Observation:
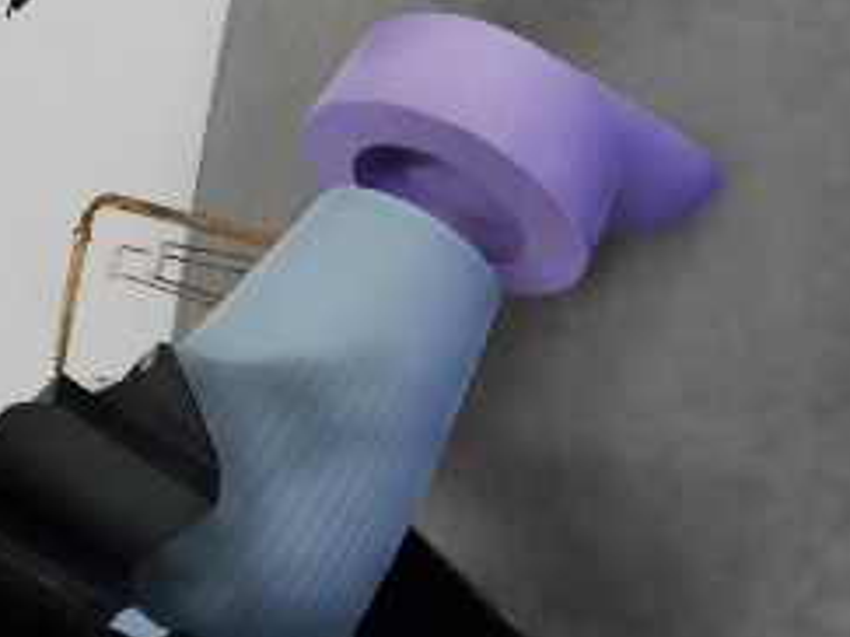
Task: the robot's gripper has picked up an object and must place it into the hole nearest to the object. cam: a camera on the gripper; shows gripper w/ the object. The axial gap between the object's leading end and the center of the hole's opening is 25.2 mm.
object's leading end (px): (408, 252)
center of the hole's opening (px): (436, 209)
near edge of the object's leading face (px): (431, 212)
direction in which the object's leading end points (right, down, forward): [0.53, -0.75, 0.39]
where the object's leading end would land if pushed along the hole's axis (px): (448, 182)
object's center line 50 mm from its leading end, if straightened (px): (315, 408)

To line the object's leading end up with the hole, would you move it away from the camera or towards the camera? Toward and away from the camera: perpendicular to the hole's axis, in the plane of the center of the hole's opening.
away

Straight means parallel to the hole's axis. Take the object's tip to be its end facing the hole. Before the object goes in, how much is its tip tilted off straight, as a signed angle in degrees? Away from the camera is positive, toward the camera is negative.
+2°

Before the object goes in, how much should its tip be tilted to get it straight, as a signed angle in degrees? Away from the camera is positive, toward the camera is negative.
-2°
